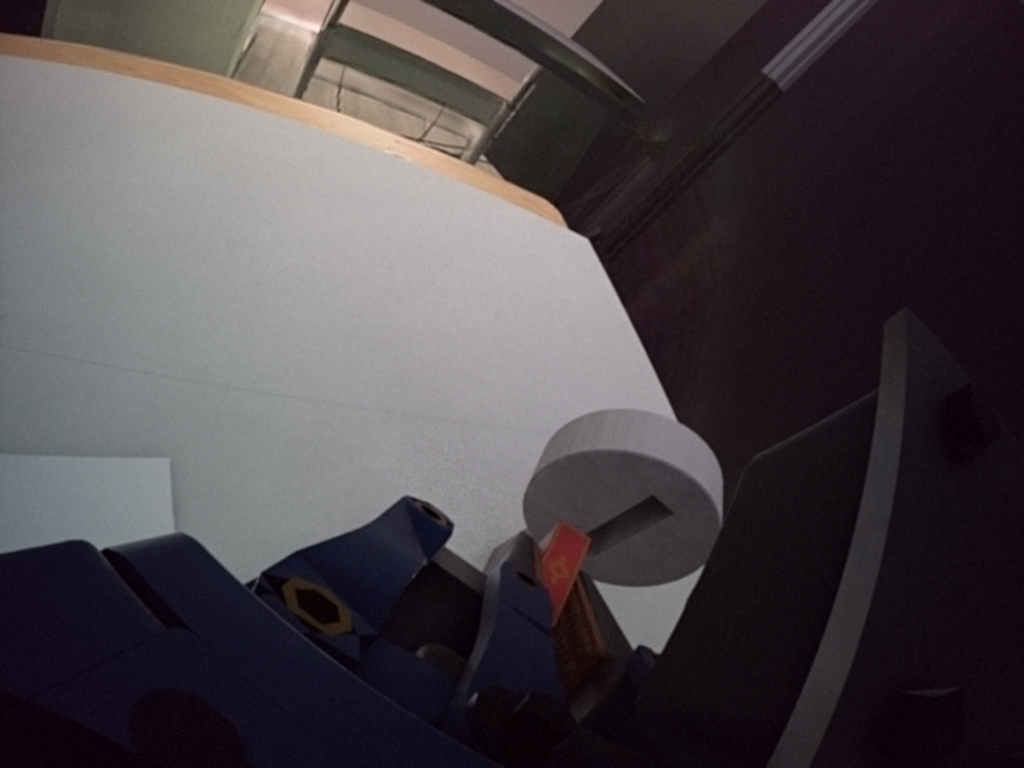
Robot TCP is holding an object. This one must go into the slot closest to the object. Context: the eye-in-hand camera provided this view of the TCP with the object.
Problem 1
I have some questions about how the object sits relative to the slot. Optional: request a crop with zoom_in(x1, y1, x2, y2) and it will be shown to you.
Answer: zoom_in(390, 310, 740, 660)
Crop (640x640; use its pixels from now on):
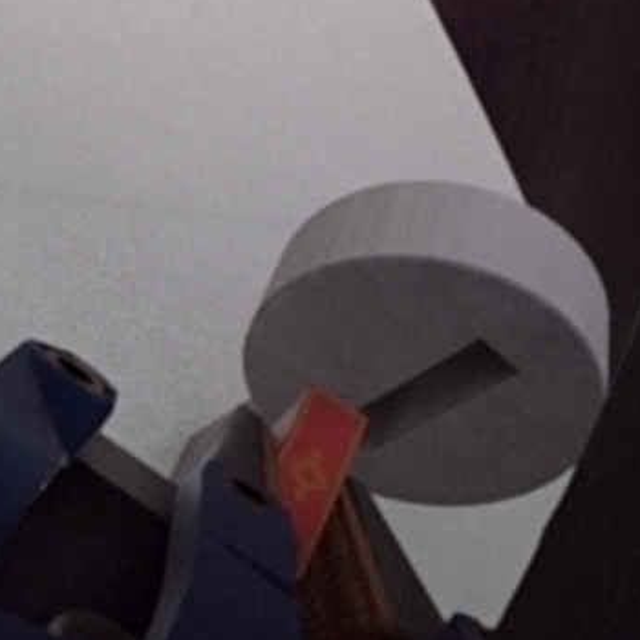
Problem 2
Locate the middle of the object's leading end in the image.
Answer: [276, 466]
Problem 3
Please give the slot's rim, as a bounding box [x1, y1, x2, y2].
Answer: [328, 337, 520, 453]
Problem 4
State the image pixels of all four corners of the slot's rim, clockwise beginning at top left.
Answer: [328, 424], [480, 337], [520, 371], [366, 453]
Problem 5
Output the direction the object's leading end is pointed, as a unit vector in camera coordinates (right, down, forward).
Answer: [0.38, -0.43, 0.82]
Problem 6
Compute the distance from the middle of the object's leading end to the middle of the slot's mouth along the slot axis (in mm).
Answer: 34 mm
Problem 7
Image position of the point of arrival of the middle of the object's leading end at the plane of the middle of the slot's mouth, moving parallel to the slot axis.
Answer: [327, 329]
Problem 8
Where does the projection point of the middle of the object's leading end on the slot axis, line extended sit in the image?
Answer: [383, 539]
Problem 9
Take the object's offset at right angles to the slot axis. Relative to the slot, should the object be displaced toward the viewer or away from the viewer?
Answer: Away from the viewer
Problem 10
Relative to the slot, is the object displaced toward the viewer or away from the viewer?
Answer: Toward the viewer
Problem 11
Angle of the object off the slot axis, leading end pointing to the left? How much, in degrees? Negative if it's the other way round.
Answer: -4
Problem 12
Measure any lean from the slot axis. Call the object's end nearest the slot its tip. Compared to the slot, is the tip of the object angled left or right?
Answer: Right.
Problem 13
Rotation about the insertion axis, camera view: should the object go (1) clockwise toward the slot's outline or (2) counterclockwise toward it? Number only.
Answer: 1
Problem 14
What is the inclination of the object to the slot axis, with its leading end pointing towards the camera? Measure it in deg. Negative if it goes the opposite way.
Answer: -5
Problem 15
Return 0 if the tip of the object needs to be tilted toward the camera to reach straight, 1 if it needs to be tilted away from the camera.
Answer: 0
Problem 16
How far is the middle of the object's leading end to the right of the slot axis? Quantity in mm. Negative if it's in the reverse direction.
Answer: -22
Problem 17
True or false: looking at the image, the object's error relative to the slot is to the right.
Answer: False
